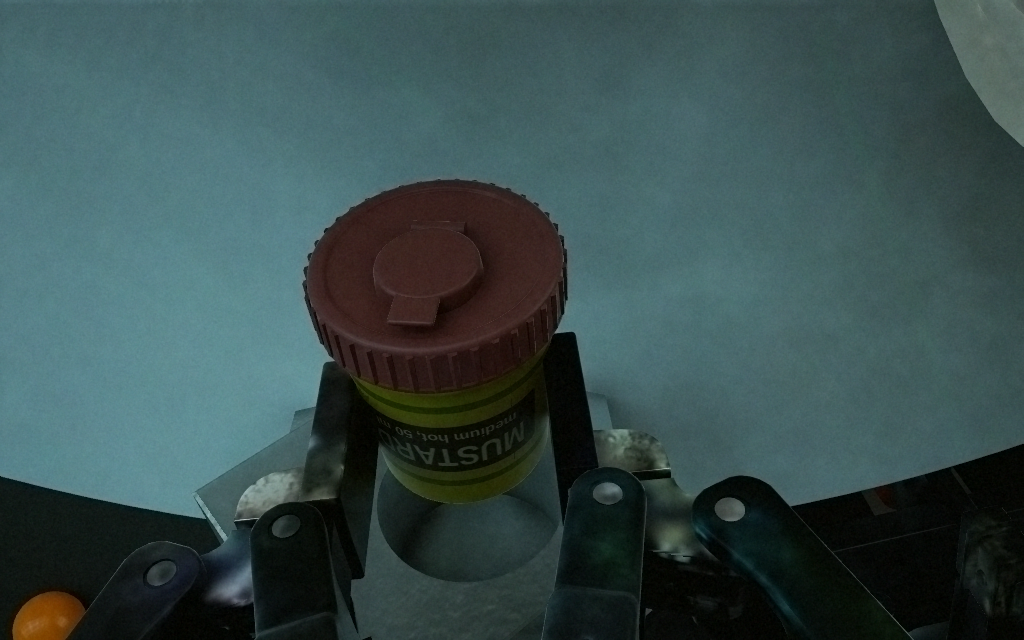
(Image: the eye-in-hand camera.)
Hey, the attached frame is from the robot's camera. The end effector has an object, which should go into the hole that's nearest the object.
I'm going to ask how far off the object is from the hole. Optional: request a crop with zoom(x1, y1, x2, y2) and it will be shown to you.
zoom(270, 70, 840, 640)
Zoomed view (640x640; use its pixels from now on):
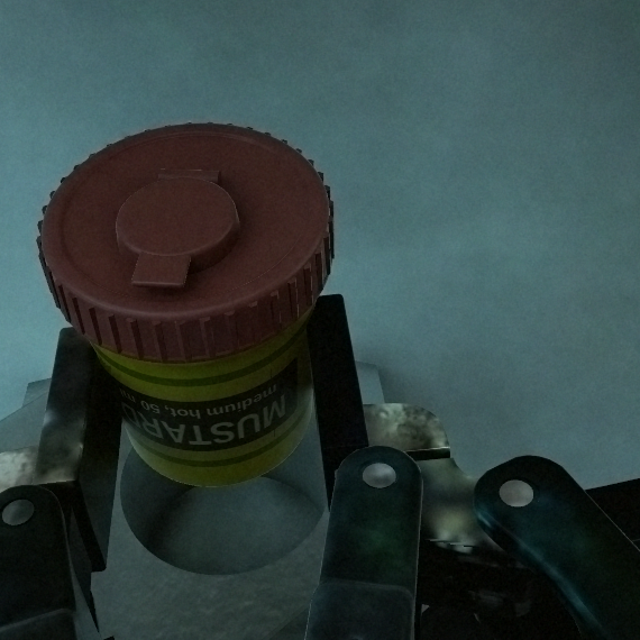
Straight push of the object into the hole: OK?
Yes. It's lined up and straight, so push it straight in.
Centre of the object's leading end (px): x=219, y=409
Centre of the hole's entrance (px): x=225, y=477
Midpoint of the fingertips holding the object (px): x=208, y=349
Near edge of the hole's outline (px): x=240, y=573
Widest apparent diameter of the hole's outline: 212 px
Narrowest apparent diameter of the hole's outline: 179 px
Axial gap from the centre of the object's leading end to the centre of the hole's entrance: 24 mm
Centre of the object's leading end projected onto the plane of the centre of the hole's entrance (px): x=229, y=473
